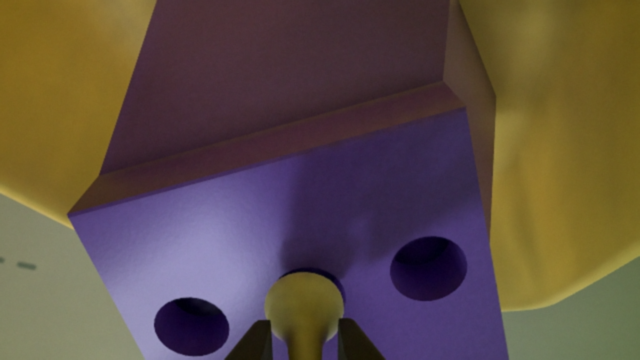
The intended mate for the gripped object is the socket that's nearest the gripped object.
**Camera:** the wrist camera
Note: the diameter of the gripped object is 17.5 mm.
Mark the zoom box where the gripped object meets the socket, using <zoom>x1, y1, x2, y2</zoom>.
<zoom>200, 140, 420, 360</zoom>
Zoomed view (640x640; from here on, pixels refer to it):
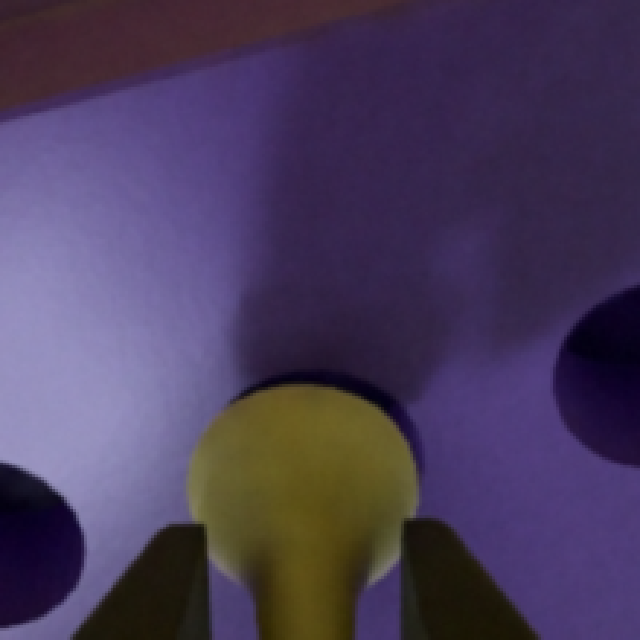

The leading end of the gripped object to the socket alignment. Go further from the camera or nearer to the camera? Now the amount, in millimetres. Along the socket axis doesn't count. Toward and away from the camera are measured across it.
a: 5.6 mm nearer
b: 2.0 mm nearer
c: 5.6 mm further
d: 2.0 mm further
c

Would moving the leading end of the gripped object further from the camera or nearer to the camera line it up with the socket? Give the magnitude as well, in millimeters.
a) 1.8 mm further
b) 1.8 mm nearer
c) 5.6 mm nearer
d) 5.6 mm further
d

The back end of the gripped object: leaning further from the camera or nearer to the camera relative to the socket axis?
further

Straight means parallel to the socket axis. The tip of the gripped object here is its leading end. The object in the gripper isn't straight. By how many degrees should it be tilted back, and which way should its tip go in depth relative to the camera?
3°, tip away from the camera

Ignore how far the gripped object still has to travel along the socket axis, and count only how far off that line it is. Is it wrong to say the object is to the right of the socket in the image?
Yes

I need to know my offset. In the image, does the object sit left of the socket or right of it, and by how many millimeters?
Left of it, 0.9 mm

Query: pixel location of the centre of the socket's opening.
x=314, y=463

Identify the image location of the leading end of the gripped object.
x=302, y=473

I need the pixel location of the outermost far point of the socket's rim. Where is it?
x=314, y=551

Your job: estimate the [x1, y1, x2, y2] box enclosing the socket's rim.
[203, 371, 423, 550]

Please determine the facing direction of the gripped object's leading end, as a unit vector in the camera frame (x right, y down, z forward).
[-0.03, -0.47, 0.88]

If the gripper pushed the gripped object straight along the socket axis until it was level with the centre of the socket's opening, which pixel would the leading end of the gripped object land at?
x=302, y=407
